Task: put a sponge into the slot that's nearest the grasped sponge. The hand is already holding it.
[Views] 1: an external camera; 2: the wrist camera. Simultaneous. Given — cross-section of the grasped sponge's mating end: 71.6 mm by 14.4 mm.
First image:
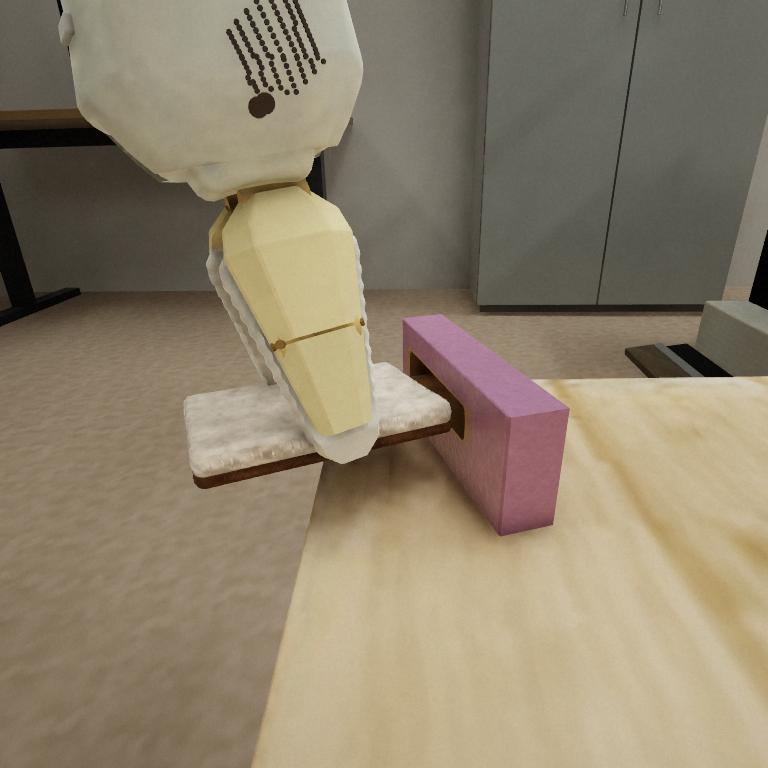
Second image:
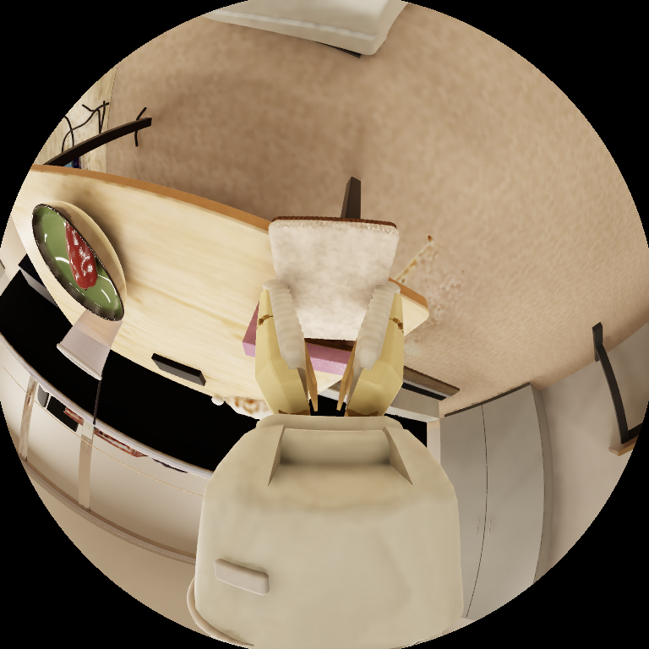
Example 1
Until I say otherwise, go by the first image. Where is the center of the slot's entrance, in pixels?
(433,390)
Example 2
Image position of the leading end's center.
(418,392)
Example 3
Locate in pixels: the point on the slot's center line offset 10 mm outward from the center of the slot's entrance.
(414,392)
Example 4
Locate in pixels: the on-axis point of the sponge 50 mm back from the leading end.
(318,412)
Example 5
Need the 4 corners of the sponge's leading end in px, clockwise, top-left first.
(389,361), (454,401), (454,429), (390,385)
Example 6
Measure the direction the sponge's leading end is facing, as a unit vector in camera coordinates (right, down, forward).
[0.92, -0.17, 0.35]
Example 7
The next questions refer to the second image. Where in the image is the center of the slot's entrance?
(327,338)
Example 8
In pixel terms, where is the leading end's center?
(328,334)
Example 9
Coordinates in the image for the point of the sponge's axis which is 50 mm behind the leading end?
(330,293)
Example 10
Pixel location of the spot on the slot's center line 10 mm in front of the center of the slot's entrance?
(329,332)
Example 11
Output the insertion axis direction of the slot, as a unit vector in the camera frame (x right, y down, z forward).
[-0.14, 0.58, 0.80]
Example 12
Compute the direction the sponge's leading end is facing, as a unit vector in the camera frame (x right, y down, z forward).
[-0.01, 0.60, 0.80]
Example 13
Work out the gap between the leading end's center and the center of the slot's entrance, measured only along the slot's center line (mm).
8 mm
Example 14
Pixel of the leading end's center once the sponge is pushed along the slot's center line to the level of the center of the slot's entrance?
(327,338)
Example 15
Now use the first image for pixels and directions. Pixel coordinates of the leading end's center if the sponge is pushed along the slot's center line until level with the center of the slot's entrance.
(433,390)
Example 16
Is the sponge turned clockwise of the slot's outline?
No.
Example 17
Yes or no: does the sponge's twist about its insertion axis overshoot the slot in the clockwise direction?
No
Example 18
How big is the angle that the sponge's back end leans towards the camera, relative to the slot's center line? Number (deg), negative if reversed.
6.8
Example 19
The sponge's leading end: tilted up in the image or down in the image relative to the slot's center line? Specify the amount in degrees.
Up, 3.0°
